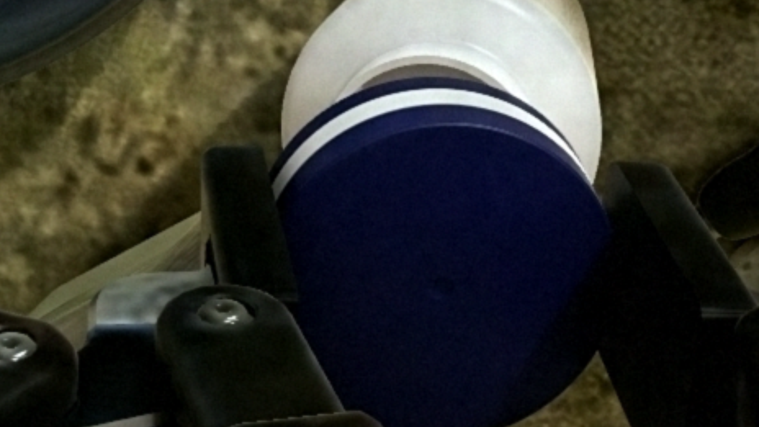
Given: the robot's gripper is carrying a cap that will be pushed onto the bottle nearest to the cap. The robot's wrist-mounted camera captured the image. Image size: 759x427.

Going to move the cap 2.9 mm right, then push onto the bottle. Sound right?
No. That move goes the wrong way. Swing the cap's back end 13° left and 9° toward the top of the picture, pivoting on its leading end. Shift the cap 2.9 mm left. Then guide it straight on.
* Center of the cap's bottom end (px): [422, 236]
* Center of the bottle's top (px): [426, 163]
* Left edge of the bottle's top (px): [315, 157]
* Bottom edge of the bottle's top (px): [423, 270]
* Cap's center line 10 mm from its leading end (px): [436, 275]
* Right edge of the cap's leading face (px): [594, 230]
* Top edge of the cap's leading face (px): [431, 74]
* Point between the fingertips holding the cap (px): [421, 224]
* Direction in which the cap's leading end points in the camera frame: [0.00, -0.32, 0.95]
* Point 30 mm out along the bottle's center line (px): [406, 219]
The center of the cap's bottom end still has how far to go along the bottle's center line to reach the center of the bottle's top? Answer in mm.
Hard to tell when looking along the axis: probably 31 to 53 mm. A look from the side would settle it.
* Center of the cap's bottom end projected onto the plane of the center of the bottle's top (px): [446, 158]
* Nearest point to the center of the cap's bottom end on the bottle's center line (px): [398, 242]
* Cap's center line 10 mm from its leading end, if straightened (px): [415, 261]
